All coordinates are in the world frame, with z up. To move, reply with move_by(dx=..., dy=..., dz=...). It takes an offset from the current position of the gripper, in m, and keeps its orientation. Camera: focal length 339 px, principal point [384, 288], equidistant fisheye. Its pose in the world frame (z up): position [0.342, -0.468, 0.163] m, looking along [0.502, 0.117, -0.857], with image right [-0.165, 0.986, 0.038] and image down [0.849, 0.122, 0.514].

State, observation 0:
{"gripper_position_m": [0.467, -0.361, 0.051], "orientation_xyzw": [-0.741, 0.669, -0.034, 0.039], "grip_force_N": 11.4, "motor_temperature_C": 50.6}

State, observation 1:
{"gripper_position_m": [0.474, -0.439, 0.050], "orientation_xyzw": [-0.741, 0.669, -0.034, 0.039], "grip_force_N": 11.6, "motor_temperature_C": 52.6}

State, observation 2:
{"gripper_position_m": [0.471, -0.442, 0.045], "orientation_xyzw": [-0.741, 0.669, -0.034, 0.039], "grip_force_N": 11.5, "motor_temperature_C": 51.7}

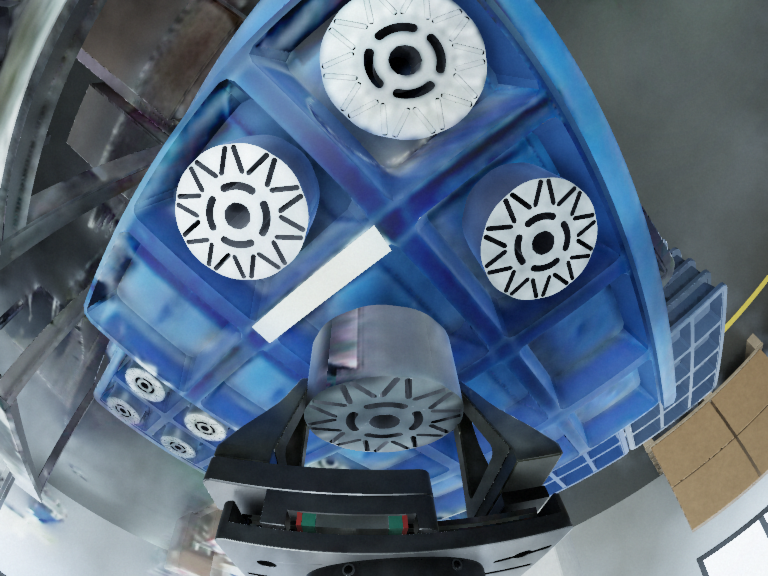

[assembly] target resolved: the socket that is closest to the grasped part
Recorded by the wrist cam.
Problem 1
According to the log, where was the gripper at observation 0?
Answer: [0.467, -0.361, 0.051]
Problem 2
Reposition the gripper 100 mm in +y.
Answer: move_by(dx=0.000, dy=0.100, dz=0.000)
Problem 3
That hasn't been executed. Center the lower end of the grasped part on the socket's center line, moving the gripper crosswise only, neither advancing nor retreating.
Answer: move_by(dx=0.018, dy=0.008, dz=0.000)
